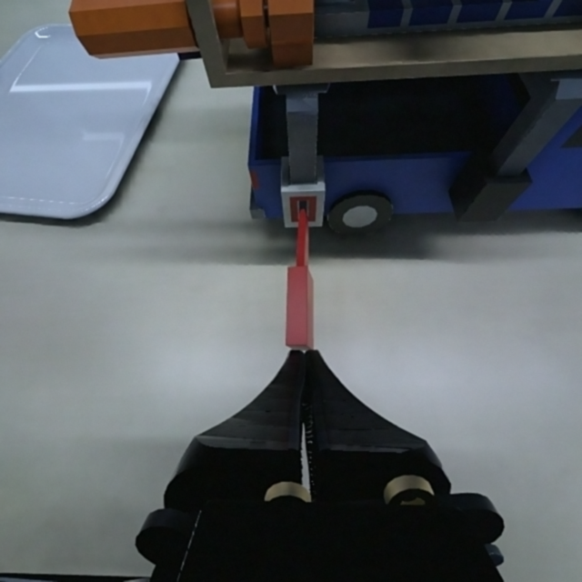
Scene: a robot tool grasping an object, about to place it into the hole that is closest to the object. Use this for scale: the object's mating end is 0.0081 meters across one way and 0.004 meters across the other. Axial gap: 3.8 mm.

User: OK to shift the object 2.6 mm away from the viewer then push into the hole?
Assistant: No. Tilt the object's tail end 4.2° toward the viewer, pivoting on its leading end. Twist it 10.9° clockwise, as seen from its tail end. Then make that move, and push it straight in.
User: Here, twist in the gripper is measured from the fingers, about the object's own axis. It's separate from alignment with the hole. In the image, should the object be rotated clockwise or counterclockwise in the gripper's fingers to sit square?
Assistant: clockwise
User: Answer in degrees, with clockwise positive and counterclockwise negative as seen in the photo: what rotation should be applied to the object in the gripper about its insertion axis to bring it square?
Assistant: +11.1°
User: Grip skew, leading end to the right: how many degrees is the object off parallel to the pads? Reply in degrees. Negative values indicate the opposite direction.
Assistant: 0.9
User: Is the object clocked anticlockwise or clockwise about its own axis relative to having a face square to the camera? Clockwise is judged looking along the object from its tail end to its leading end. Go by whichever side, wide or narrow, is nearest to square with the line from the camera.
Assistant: Anticlockwise
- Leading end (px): (303, 212)
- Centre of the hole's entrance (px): (303, 209)
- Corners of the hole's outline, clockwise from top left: (298, 201), (308, 201), (307, 217), (298, 217)
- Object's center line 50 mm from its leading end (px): (302, 302)
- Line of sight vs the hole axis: 51.3°
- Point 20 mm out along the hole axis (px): (303, 241)
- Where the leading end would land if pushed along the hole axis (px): (303, 206)
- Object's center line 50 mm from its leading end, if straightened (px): (305, 300)
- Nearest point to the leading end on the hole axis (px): (303, 215)
